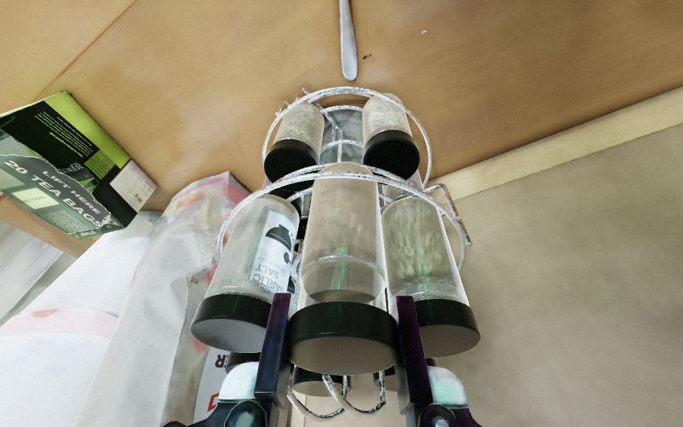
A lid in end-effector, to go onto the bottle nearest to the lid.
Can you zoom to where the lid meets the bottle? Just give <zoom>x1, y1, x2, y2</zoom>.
<zoom>260, 210, 410, 360</zoom>
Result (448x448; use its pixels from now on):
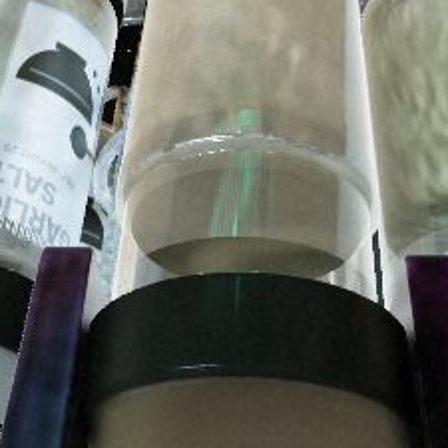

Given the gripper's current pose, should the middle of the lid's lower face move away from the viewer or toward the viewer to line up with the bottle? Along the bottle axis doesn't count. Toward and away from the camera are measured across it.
Away

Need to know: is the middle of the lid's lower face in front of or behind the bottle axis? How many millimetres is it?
2 mm in front

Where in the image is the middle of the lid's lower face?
[247, 349]

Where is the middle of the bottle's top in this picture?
[246, 234]

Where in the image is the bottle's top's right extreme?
[362, 238]

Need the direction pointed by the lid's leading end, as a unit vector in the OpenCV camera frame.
[0.03, -0.70, 0.71]

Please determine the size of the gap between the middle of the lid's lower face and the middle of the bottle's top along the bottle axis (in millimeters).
19

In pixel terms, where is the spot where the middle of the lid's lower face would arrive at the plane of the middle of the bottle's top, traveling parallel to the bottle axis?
[250, 227]

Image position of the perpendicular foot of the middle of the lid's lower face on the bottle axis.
[242, 355]
